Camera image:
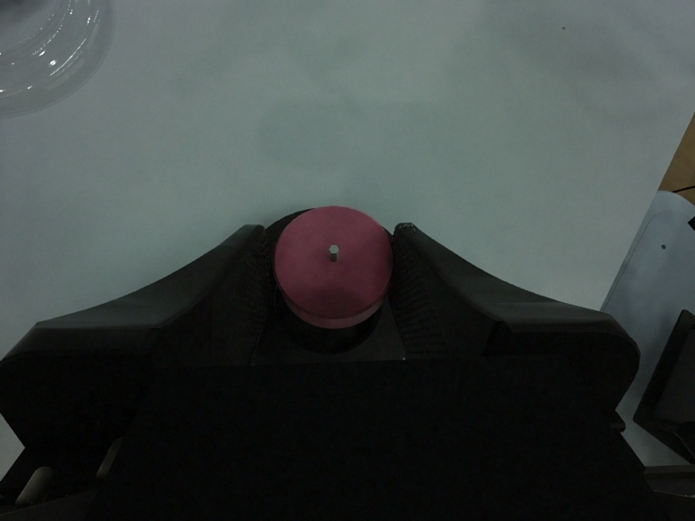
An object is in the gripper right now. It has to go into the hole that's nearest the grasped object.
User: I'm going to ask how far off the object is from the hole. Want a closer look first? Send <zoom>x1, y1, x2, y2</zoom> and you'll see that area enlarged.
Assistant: <zoom>190, 170, 450, 430</zoom>
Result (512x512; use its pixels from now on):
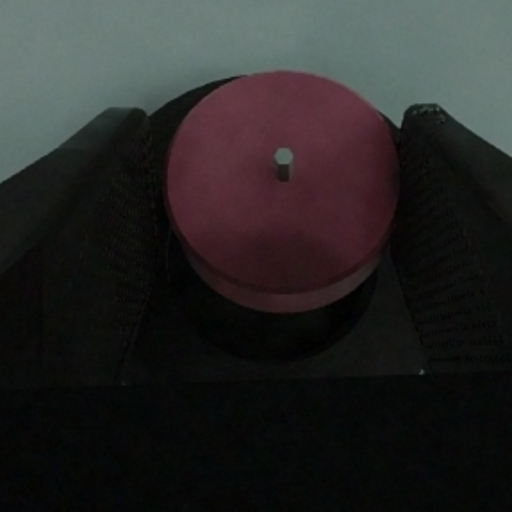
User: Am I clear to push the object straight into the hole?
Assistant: Not yet. Tilt the object's back end 8° to the right and 12° toward the bottom of the picture, pivoting on its leading end. Move the object 0.5 mm to the left and 7.2 mm toward the bottom of the picture. Then guide it straight in.
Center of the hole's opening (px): (275, 253)
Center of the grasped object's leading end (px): (284, 205)
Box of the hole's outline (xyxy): [166, 148, 380, 364]
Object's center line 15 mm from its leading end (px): (283, 169)
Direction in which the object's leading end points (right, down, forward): [-0.02, 0.38, 0.93]
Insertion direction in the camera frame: [-0.16, 0.18, 0.97]
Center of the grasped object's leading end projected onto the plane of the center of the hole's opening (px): (278, 212)
